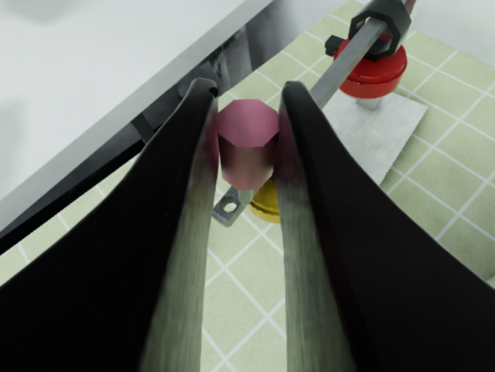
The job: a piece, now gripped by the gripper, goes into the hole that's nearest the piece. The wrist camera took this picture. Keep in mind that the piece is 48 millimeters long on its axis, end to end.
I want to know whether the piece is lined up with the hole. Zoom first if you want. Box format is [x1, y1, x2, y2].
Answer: [200, 160, 310, 270]
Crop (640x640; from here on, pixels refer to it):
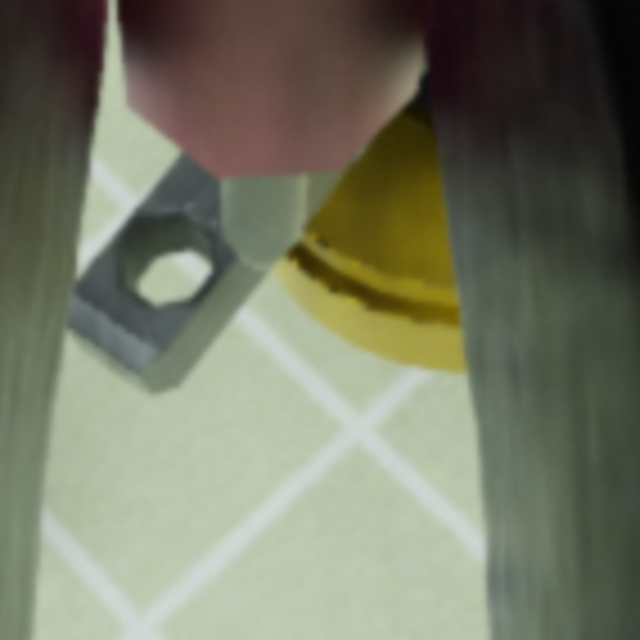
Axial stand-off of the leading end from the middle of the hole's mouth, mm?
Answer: 11 mm
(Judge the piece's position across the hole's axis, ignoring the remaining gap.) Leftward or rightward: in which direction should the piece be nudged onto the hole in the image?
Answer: Leftward
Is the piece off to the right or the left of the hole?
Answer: It's off to the right.
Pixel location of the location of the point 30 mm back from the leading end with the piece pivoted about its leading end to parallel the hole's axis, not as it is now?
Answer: [189, 19]
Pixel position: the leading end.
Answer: [260, 256]
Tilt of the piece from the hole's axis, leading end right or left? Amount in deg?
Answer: left, 8°
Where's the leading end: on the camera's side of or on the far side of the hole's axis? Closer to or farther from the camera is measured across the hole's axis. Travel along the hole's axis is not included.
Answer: camera's side
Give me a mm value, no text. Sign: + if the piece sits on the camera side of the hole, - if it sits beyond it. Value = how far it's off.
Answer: 7
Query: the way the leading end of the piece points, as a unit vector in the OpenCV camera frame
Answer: [-0.02, 0.47, 0.88]
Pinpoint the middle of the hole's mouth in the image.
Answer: [165, 258]
